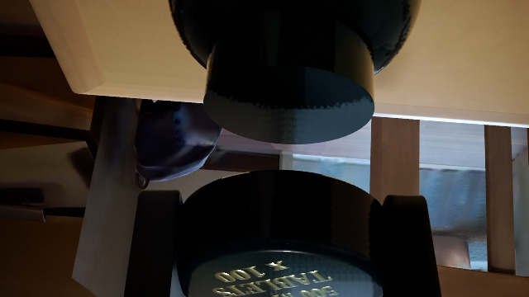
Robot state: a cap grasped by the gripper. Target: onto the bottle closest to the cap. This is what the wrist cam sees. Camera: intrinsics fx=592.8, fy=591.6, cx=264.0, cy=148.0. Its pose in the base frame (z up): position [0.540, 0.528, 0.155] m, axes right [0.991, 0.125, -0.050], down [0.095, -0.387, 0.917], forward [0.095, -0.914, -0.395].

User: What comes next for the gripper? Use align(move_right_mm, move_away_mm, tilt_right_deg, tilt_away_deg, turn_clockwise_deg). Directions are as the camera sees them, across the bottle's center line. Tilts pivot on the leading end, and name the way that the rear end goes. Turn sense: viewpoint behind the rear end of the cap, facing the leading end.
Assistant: align(0.2, -17.2, 0, 10, 0)
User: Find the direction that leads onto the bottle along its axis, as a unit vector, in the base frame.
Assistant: [0.00, 0.00, -1.00]
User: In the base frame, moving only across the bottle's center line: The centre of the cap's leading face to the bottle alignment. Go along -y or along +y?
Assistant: +y
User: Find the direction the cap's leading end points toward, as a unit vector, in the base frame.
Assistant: [0.02, -0.18, -0.98]
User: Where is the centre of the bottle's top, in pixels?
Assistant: [288, 110]
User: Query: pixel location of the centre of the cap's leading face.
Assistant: [283, 221]
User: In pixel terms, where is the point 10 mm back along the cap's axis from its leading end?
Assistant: [281, 270]
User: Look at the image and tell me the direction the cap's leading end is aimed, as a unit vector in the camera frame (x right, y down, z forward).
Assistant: [0.05, -0.83, 0.55]
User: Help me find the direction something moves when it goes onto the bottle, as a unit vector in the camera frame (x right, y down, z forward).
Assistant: [0.05, -0.92, 0.39]
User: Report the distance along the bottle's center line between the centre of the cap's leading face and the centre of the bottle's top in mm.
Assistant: 15.6 mm
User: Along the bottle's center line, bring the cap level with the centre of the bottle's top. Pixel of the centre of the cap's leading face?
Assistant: [286, 148]
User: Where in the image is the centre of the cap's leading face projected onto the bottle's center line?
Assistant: [285, 192]
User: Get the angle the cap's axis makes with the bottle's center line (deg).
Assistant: 10°
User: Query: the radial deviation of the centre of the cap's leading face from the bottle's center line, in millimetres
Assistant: 17.2 mm
